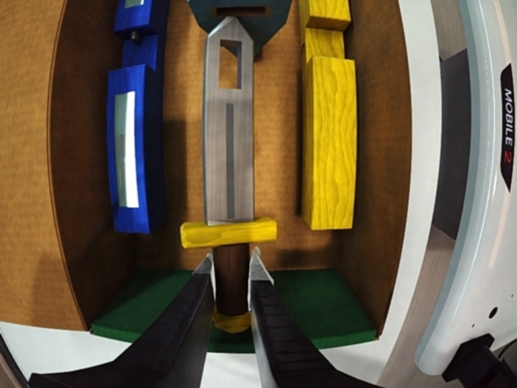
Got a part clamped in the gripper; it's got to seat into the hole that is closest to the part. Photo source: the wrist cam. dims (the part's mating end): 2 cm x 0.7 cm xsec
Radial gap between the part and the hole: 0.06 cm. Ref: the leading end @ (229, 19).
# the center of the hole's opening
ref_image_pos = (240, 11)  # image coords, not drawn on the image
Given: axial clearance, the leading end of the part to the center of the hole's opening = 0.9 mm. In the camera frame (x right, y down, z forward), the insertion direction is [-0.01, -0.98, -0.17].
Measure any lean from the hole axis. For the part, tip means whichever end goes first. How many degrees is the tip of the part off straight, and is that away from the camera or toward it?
1.9°, away from the camera

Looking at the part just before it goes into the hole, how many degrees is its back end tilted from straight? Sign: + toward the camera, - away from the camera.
+1.9°

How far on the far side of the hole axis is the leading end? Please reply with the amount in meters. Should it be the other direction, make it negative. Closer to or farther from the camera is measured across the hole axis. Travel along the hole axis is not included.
0.0053

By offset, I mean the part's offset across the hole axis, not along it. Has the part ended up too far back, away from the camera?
Yes

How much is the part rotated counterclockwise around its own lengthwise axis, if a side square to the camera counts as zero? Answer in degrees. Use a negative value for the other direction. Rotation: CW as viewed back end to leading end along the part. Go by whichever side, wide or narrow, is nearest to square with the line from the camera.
-12.1

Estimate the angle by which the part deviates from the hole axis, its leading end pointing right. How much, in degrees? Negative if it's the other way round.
0.7

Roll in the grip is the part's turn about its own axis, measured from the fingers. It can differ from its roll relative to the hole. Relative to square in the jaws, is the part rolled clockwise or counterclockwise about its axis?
Clockwise

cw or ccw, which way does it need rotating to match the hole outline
ccw
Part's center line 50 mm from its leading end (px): (227, 129)
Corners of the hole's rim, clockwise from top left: (213, 8), (267, 6), (266, 16), (216, 17)
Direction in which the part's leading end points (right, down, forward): [0.00, -0.99, -0.14]
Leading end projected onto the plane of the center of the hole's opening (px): (229, 17)
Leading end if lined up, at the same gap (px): (240, 13)
